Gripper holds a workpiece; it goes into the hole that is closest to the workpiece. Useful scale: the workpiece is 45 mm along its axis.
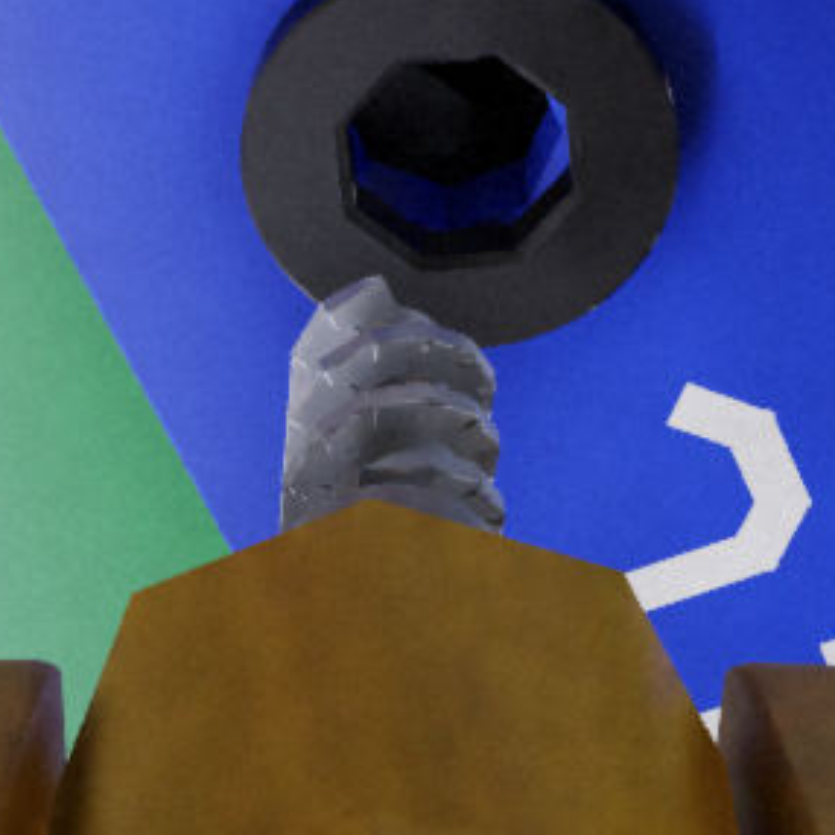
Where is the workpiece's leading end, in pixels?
(391, 353)
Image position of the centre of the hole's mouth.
(458, 163)
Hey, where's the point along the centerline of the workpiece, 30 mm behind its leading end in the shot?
(390, 799)
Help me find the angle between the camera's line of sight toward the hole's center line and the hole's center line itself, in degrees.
28°
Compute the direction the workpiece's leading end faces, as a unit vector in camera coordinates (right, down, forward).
[0.00, -0.35, 0.94]
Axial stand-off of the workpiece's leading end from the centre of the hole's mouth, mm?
10.9 mm
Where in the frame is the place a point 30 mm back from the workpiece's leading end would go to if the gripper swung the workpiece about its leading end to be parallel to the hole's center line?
(377, 793)
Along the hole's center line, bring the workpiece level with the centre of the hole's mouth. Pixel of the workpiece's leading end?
(394, 242)
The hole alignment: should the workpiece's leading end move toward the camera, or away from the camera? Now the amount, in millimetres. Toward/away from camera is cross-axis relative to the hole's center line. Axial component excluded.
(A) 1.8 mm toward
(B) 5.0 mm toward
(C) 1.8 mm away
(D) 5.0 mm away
B
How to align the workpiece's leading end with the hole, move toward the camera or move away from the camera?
toward
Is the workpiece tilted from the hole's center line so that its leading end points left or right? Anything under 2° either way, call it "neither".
neither
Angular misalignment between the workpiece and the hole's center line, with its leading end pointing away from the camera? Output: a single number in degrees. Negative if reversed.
-1
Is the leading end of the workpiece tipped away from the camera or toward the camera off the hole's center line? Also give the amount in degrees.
toward, 1°
